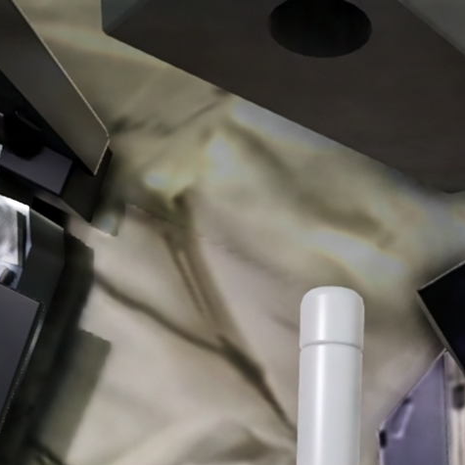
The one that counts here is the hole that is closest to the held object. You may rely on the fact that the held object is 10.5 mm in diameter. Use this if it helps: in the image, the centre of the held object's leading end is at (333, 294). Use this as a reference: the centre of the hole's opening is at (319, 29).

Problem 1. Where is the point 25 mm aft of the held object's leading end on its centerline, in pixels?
(328, 443)
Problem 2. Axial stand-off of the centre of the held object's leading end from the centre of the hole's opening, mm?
34.4 mm
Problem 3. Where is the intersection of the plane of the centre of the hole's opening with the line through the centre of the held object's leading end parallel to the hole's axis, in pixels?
(339, 60)
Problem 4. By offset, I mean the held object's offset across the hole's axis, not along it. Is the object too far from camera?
Yes
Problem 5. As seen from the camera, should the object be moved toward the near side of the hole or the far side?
near
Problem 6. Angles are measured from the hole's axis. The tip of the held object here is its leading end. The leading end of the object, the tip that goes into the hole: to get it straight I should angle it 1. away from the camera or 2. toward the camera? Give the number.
2
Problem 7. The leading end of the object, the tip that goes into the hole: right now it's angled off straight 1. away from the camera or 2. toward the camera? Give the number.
1
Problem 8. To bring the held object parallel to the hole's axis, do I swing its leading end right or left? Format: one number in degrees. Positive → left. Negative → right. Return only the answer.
0
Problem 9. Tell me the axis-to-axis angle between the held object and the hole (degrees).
12°
